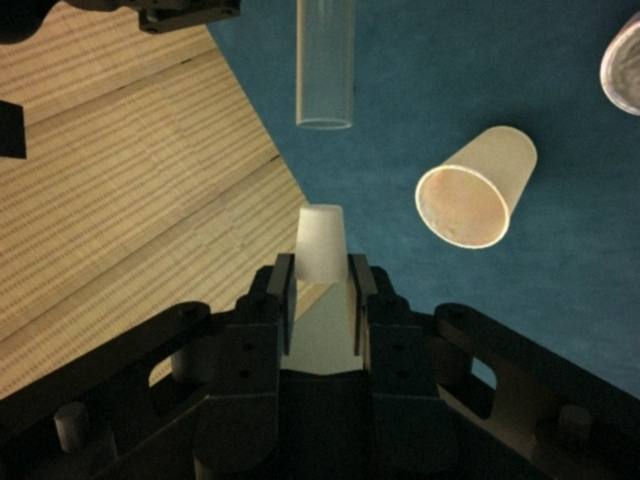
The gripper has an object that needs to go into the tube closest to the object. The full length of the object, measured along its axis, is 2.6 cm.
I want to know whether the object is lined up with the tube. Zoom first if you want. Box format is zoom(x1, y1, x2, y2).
zoom(240, 80, 470, 310)
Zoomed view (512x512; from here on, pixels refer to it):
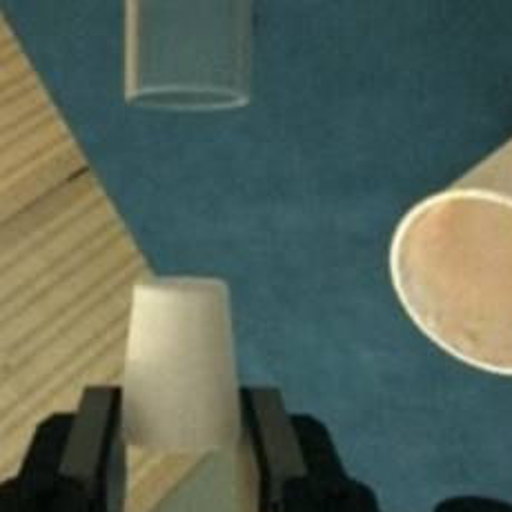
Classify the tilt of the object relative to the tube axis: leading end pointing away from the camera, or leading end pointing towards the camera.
towards
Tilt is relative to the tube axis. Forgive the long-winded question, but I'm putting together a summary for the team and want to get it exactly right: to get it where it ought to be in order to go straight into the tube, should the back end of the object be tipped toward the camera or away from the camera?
Toward
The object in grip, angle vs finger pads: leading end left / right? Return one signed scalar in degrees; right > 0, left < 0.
0.3
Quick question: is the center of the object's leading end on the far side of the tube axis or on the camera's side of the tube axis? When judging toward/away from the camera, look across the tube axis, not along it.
camera's side
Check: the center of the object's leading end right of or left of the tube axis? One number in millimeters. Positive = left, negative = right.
0.6
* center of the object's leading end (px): [181, 281]
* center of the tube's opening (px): [187, 101]
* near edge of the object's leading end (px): [181, 287]
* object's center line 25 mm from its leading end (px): [179, 429]
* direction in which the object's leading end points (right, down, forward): [0.01, -0.98, -0.19]
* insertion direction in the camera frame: [0.01, -0.99, -0.12]
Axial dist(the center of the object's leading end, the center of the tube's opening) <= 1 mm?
no
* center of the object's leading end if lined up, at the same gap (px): [185, 279]
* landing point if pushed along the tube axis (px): [184, 93]
